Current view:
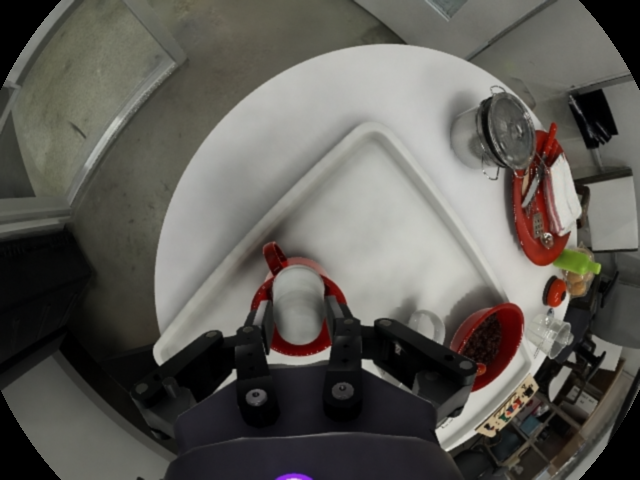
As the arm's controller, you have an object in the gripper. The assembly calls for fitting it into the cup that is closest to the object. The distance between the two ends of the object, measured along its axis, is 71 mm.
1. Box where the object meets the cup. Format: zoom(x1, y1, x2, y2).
zoom(130, 140, 370, 380)
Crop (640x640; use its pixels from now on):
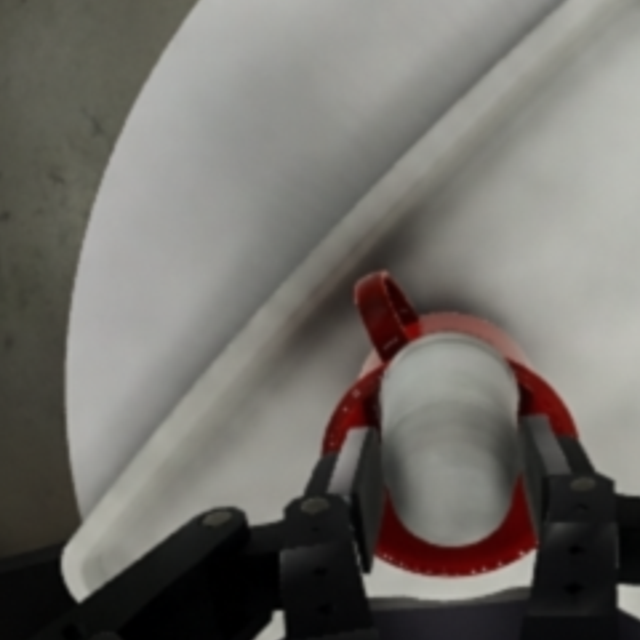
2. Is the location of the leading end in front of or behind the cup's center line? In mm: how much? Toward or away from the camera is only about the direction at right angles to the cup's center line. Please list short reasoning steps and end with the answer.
Leading end at (449, 397), cup at (452, 475)
Gap along the axis ≈ 1.8 mm
Pushed straight in, it lands at (449, 395)
Its miss has a component of 79.4 px toward the viewer
Scale that way ≈ 2.68 px/mm
Offset = 79.4 / 2.68 = 29.6 mm
So: in front, 29.6 mm
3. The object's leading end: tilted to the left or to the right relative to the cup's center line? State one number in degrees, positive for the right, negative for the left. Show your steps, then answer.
Leading end at (449, 397)
50 mm back along its center line: (450, 464)
If it were straight, that would be at (452, 463)
The difference has a component of 1.3 px to the left
At about 3.89 px/mm, that's 1.3 / 3.89 = 0.3 mm
Its rear end leans asin(0.3 / 50) = 0° that way
So: 0
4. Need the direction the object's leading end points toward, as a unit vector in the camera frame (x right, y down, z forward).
[-0.09, -0.15, 0.98]
